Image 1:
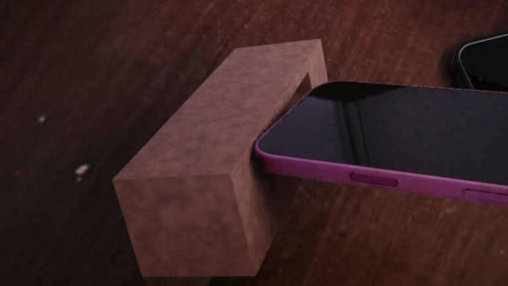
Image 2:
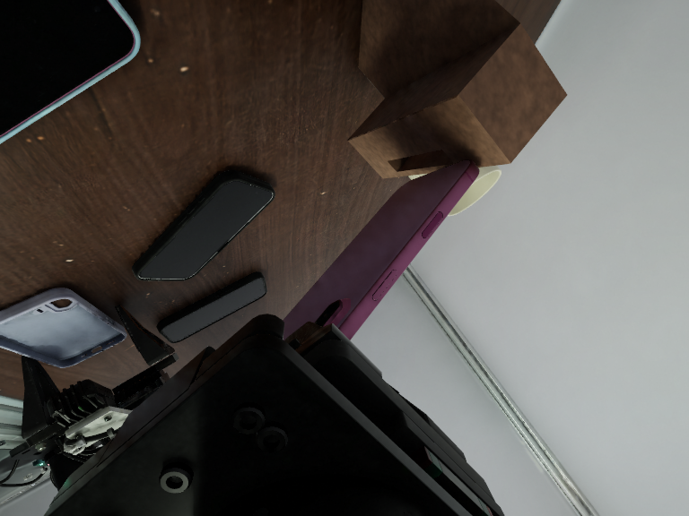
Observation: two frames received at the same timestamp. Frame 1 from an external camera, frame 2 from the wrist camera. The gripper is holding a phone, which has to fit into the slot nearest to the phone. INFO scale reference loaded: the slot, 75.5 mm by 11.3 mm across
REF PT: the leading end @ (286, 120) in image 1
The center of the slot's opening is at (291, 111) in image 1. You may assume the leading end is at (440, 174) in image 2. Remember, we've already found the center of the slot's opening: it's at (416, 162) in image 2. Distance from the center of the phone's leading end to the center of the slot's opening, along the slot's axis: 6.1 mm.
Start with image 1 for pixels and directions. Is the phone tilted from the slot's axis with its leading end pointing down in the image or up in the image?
Up

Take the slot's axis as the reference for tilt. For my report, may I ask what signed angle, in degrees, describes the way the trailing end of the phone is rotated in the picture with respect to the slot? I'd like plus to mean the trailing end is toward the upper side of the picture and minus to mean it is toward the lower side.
-9°

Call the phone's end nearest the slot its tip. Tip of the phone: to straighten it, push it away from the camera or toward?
Toward

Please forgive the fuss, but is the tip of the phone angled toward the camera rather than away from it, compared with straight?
No

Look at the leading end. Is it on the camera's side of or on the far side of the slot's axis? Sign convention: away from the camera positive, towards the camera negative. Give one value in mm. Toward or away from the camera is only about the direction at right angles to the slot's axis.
-28.2

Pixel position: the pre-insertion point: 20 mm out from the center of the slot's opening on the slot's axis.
(335, 108)

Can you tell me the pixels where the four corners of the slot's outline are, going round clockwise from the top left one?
(308, 70), (312, 92), (272, 160), (267, 135)

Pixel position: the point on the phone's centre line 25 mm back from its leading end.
(342, 126)

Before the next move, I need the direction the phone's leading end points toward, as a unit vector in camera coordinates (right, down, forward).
[-0.86, -0.11, 0.50]

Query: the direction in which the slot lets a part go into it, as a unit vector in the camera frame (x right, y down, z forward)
[-0.94, 0.06, 0.34]

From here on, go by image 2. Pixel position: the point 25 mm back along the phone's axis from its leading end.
(417, 201)

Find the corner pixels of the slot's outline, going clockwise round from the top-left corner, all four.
(387, 161), (442, 149), (454, 163), (396, 171)

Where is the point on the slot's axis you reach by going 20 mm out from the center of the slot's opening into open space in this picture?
(397, 184)

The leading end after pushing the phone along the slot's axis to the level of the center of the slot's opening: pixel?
(446, 167)

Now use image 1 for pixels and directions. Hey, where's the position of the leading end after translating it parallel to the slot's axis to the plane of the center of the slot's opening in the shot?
(272, 121)

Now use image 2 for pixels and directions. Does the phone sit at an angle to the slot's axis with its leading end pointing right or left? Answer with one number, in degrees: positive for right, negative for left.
0
